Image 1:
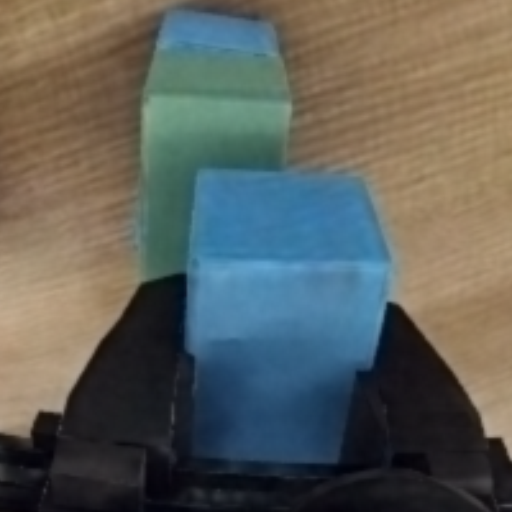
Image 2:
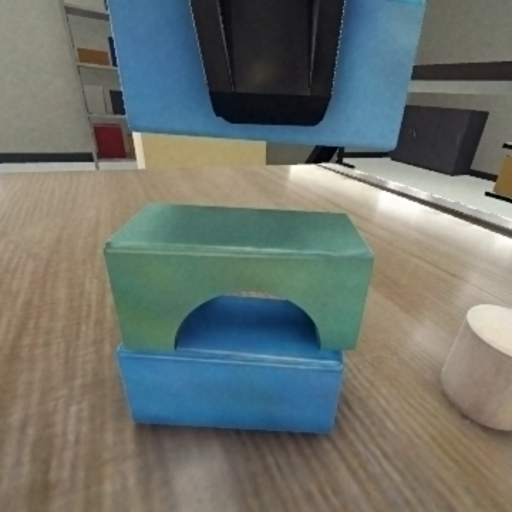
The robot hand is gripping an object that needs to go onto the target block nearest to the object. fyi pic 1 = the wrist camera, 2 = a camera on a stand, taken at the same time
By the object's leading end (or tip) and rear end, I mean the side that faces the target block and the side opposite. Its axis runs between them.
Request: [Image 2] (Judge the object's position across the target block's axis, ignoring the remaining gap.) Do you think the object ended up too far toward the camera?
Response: No

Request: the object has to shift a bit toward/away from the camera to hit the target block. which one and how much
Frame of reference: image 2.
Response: toward, 12.3 mm

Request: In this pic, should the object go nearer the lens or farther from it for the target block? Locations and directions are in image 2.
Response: Nearer

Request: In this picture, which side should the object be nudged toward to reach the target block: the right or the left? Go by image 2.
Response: It should be nudged toward the left.
